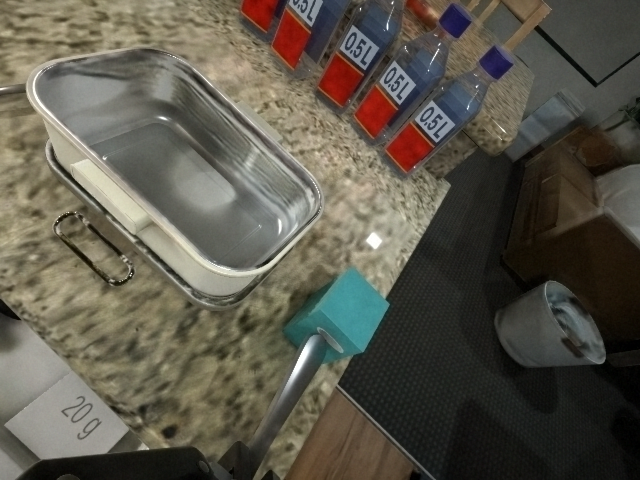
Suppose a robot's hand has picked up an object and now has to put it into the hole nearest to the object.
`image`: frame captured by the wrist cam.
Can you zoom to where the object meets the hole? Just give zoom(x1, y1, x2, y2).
zoom(230, 300, 360, 430)
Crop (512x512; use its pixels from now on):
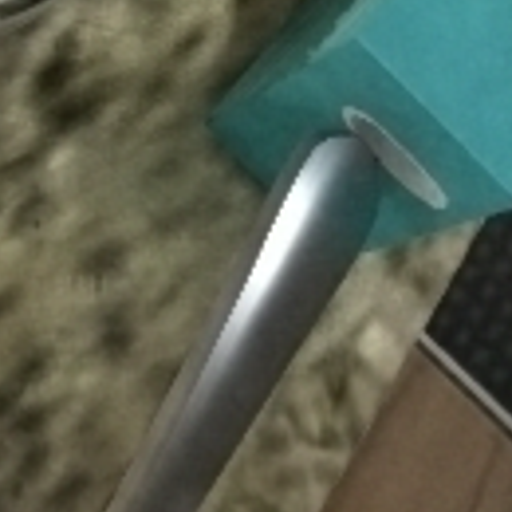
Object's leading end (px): (360, 141)
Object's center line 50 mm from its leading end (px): (226, 369)
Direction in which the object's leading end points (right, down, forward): [0.40, -0.41, 0.82]
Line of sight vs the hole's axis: 62°
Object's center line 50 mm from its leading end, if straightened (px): (190, 384)
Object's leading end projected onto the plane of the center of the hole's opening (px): (364, 135)
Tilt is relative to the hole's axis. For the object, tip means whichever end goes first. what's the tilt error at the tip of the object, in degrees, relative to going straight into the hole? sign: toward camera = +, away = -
-13°
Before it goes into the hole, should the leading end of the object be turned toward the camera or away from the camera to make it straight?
toward
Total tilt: 14°
